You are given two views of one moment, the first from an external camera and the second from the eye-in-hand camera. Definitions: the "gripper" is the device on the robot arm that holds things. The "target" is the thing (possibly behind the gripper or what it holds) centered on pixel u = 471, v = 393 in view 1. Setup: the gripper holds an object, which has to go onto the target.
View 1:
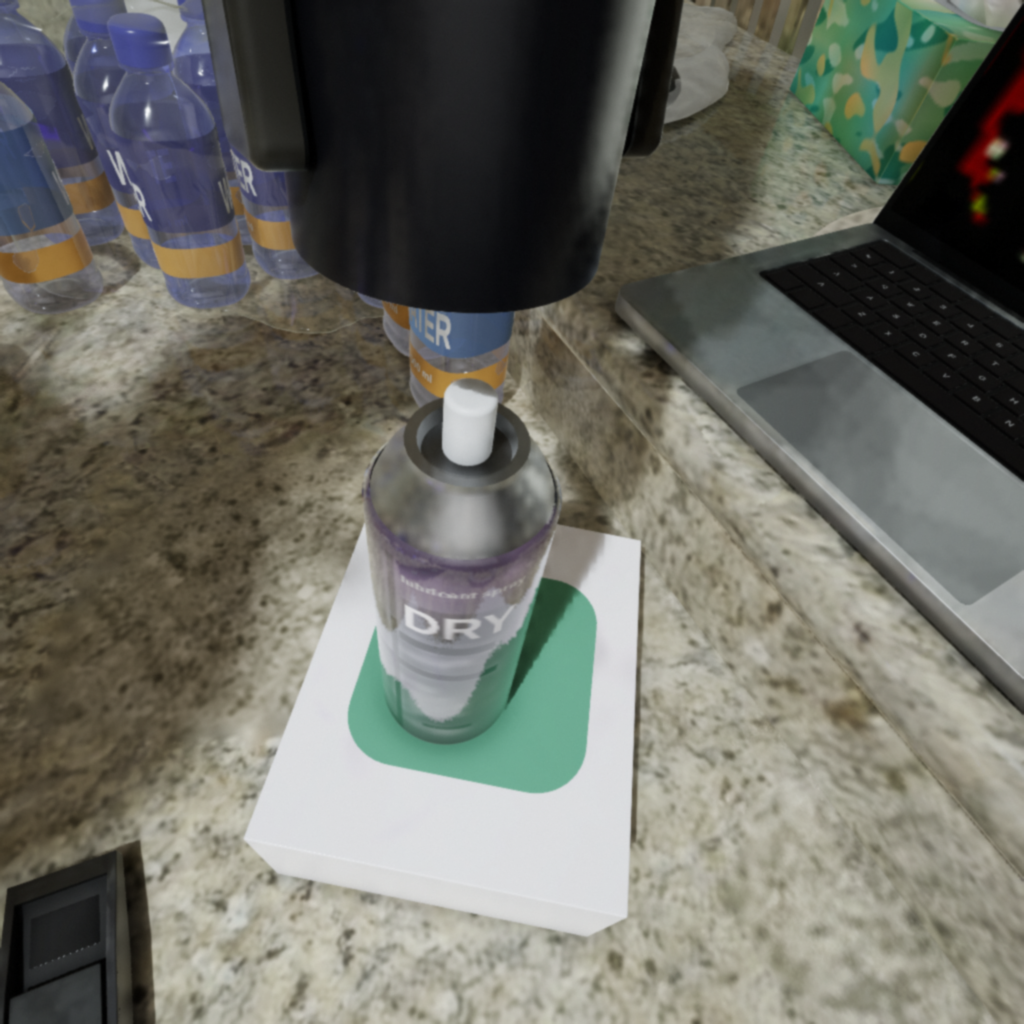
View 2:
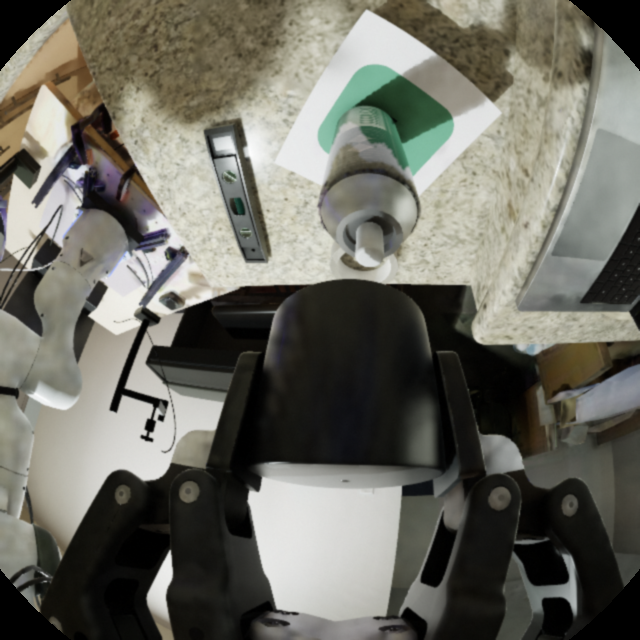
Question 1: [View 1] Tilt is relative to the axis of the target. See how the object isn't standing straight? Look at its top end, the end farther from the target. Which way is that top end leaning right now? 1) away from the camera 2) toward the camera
1
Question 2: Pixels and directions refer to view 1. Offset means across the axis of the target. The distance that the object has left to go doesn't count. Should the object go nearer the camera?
No
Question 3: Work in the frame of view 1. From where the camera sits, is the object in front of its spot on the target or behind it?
in front
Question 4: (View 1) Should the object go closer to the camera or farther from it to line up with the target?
Farther
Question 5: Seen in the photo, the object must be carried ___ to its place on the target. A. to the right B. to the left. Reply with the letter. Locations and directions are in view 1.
A
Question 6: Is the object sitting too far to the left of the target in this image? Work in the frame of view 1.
Yes
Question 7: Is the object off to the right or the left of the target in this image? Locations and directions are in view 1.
The left
